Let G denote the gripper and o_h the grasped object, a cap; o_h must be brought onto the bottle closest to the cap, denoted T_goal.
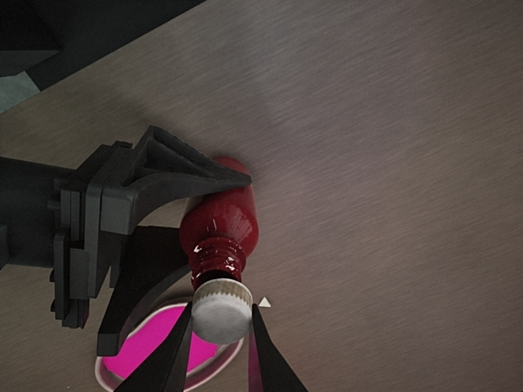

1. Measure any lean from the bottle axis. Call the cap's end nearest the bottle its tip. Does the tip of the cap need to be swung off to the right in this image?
No.

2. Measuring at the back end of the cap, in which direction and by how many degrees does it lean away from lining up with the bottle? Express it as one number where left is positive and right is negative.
+3°

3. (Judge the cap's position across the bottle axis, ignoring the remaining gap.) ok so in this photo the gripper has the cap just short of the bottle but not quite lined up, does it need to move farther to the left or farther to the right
farther to the left

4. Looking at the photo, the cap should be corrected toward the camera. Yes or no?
Yes

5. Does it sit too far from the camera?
Yes.

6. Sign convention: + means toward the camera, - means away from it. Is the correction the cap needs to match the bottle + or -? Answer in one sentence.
The correction is +.
